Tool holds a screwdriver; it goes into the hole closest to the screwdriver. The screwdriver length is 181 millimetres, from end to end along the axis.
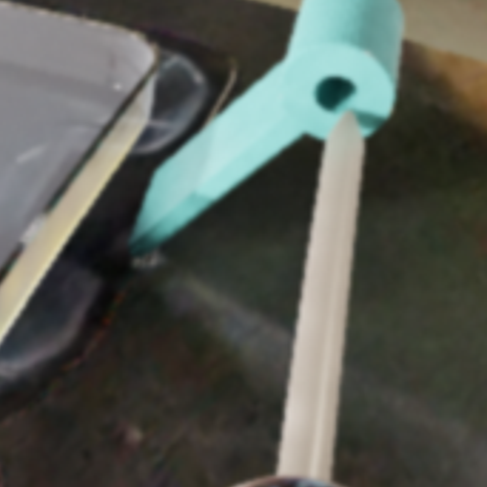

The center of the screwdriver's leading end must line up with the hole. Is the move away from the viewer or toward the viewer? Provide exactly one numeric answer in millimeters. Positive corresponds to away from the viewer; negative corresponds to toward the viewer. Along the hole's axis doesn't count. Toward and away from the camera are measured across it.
-2.6
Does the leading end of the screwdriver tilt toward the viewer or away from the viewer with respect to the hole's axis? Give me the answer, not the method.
away
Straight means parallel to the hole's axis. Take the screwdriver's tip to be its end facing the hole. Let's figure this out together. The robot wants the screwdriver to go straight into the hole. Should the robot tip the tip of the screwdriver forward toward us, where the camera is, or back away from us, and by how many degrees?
Forward toward us, 2 degrees.
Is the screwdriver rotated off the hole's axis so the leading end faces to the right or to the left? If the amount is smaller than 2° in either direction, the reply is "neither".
neither
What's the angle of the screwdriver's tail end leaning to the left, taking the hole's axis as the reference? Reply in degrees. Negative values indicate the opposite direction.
-1
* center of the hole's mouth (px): x=336, y=94
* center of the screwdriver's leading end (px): x=349, y=114
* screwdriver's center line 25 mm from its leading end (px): x=334, y=212
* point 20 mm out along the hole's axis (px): x=320, y=173
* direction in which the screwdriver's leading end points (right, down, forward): [0.06, -0.69, 0.73]
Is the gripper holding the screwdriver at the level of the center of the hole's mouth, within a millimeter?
yes
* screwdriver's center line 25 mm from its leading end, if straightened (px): x=331, y=217
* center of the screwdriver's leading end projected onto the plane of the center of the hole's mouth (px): x=349, y=111
